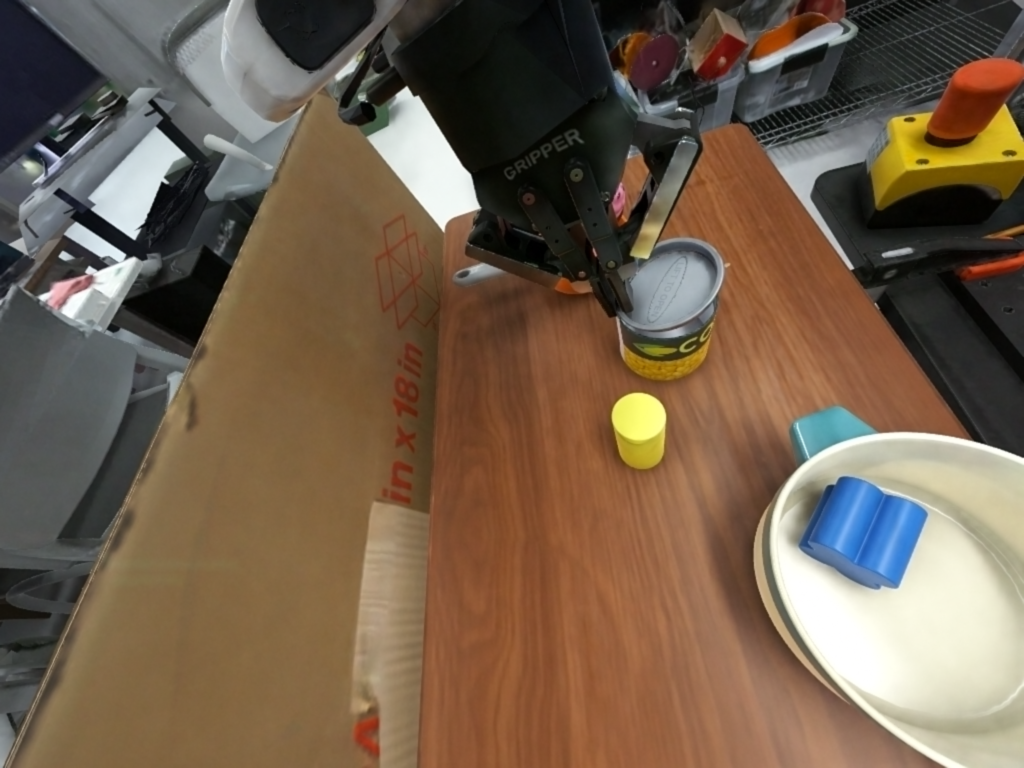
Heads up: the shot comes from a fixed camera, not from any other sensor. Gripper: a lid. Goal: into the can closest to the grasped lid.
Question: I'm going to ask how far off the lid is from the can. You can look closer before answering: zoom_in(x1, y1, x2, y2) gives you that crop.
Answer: zoom_in(600, 190, 810, 400)
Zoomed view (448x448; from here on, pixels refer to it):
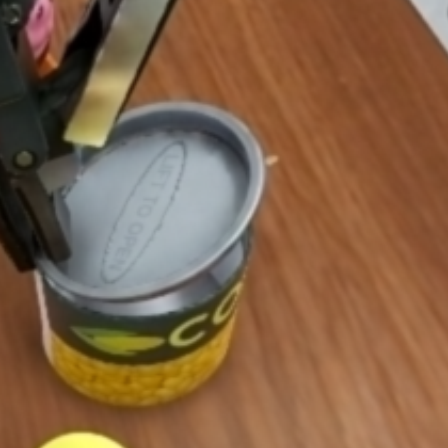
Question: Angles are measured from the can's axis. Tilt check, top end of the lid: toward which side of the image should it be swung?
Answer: Right
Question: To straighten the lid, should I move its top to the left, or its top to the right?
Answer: Top to the right
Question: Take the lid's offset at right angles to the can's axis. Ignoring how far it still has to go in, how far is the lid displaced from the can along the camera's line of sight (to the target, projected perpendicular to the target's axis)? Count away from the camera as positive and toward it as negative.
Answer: -2.6 mm
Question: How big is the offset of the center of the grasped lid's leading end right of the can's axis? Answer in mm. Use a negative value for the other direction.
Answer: 2.1
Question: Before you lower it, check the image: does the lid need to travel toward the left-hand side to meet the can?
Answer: Yes
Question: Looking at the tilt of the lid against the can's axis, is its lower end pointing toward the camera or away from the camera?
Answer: away
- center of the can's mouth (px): (137, 234)
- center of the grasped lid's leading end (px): (145, 215)
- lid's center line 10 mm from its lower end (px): (135, 196)
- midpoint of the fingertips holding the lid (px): (44, 243)
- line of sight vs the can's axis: 40°
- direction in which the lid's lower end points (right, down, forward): [0.59, 0.37, 0.72]
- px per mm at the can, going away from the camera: 2.5
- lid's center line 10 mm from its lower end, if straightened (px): (146, 192)
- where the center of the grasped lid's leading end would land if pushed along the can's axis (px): (144, 241)
